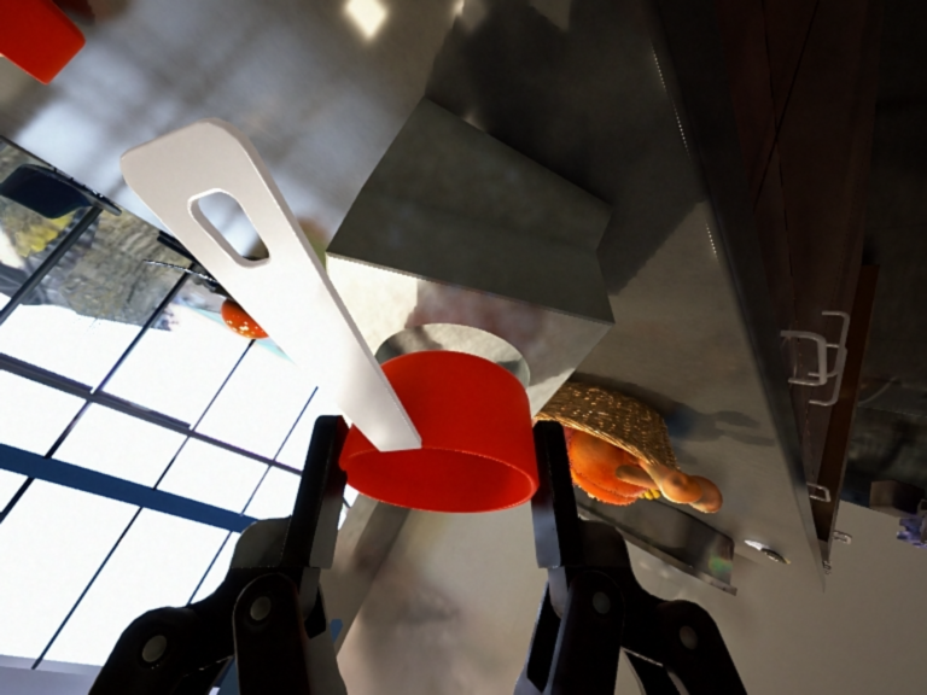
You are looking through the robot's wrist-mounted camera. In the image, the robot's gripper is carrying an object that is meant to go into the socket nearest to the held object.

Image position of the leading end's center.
(448, 394)
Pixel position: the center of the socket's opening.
(451, 377)
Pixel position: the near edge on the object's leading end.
(453, 347)
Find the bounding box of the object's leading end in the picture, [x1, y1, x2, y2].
[372, 347, 523, 428]
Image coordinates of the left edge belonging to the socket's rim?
(373, 367)
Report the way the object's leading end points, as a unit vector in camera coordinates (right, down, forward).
[0.07, -0.77, 0.63]
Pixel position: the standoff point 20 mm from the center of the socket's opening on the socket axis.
(445, 422)
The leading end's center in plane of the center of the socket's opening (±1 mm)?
no
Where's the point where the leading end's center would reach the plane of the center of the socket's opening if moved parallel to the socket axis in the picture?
(451, 369)
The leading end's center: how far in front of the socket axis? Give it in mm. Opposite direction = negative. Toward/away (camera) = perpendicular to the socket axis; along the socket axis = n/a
5.8
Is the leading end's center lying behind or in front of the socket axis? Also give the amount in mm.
in front, 5.8 mm
